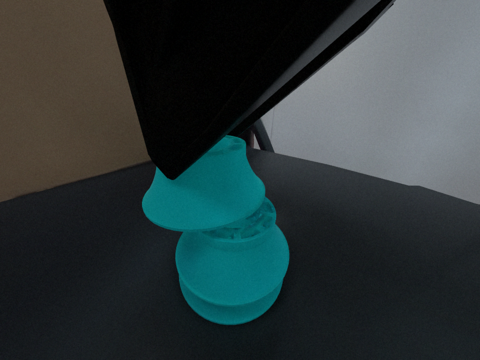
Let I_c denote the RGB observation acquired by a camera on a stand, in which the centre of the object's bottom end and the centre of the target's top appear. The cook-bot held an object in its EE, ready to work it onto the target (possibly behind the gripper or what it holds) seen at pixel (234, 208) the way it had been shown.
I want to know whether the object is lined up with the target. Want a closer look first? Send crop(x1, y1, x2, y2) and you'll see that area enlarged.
crop(80, 60, 330, 310)
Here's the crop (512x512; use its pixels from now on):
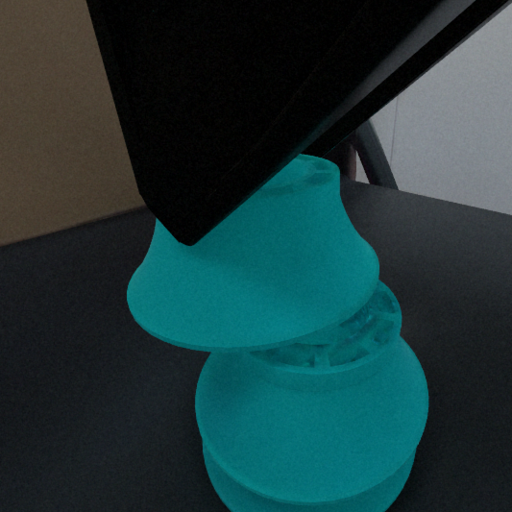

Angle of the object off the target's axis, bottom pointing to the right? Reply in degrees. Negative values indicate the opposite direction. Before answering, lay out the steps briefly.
Bottom at (261, 265)
10 mm back along its center line: (256, 231)
If it were straight, that would be at (258, 231)
The difference has a component of 1.8 px to the left
At about 4.01 px/mm, that's 1.8 / 4.01 = 0.4 mm
Its top leans asin(0.4 / 10) = 2° that way, so its bottom points to the right
So: 2

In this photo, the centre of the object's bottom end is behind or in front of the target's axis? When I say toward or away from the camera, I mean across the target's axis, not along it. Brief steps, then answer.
Bottom at (261, 265), target at (315, 304)
Gap along the axis ≈ 4.2 mm
Pushed straight on, it lands at (261, 277)
Its miss has a component of 28.6 px away from the viewer
Scale that way ≈ 2.29 px/mm
Offset = 28.6 / 2.29 = 12.5 mm
So: behind

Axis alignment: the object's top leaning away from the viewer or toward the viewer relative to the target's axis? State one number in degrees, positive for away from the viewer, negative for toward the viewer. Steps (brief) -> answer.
Bottom at (261, 265)
10 mm back along its center line: (256, 231)
If it were straight, that would be at (258, 231)
The difference has a component of 0.4 px away from the viewer
At about 1.74 px/mm, that's 0.4 / 1.74 = 0.2 mm
Its top leans asin(0.2 / 10) = 1° that way, so its bottom points toward the viewer
So: 1

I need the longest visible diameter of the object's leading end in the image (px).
252 px

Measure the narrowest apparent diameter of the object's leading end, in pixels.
128 px

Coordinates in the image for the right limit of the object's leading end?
(375, 256)

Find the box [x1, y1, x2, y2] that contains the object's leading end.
[128, 219, 378, 352]

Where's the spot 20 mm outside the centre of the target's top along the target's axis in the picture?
(317, 231)

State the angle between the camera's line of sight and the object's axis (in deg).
60°

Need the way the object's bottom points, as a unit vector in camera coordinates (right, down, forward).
[0.01, 0.89, 0.46]

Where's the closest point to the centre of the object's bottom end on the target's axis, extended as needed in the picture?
(315, 290)

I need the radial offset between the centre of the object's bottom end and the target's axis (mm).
18.5 mm
